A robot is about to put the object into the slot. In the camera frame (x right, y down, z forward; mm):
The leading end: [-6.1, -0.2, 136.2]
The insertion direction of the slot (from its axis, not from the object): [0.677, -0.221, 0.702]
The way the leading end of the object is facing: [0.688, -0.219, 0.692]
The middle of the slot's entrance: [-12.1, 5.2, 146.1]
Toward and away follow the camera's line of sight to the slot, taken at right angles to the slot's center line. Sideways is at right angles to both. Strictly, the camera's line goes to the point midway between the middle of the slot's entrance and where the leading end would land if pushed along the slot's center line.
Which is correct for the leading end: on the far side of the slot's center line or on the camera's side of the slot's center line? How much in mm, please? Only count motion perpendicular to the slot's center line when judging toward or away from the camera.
camera's side, 12.2 mm
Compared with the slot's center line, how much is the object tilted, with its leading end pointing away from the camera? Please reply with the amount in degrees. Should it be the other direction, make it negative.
-1
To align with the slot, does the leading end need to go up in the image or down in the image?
down
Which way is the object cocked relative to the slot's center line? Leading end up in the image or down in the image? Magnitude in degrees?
0°
